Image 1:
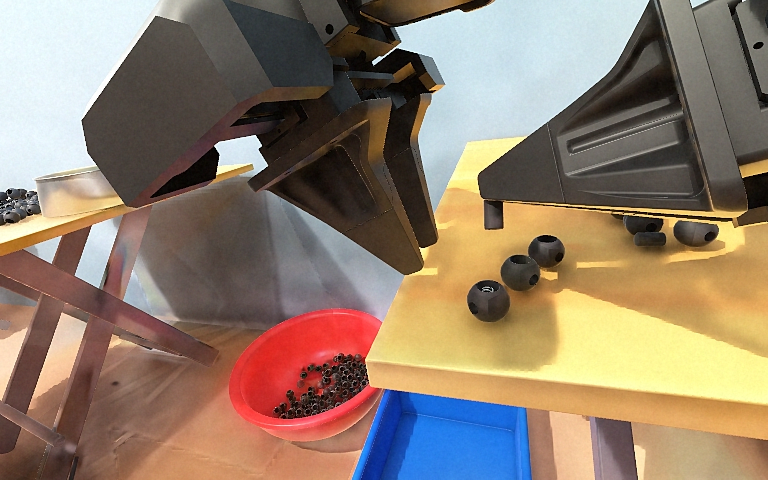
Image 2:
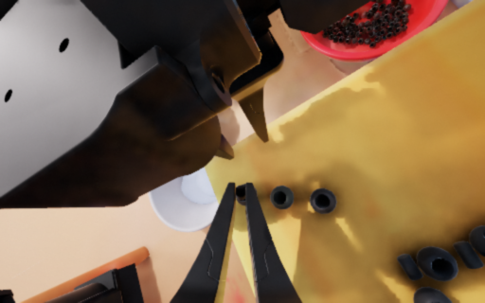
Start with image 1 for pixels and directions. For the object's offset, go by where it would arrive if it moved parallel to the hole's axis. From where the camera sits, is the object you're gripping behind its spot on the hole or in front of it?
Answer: Behind
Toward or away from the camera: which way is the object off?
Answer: Away from the camera
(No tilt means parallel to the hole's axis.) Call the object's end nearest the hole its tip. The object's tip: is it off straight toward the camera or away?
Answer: Toward, by 25°.
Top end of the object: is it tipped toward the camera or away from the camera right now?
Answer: away
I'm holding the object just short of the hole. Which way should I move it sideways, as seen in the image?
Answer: Left.
